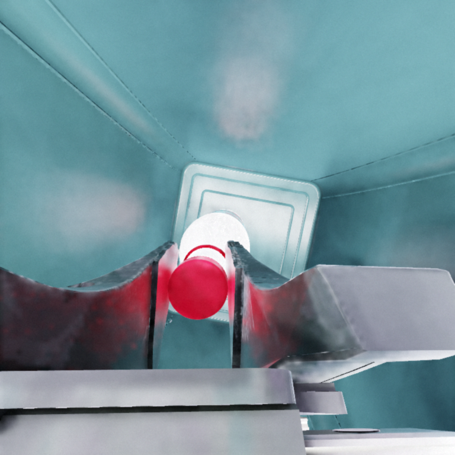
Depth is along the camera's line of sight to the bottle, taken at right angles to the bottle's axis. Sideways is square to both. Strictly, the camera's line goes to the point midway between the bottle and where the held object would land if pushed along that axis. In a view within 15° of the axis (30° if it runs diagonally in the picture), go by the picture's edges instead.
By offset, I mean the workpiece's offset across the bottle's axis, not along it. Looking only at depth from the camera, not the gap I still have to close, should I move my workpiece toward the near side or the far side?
Toward the near side.

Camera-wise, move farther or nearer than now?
Nearer

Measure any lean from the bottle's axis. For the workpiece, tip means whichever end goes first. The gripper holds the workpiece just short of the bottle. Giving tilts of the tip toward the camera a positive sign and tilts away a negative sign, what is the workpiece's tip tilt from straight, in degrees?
-7°

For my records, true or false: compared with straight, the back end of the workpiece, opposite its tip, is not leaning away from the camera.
True
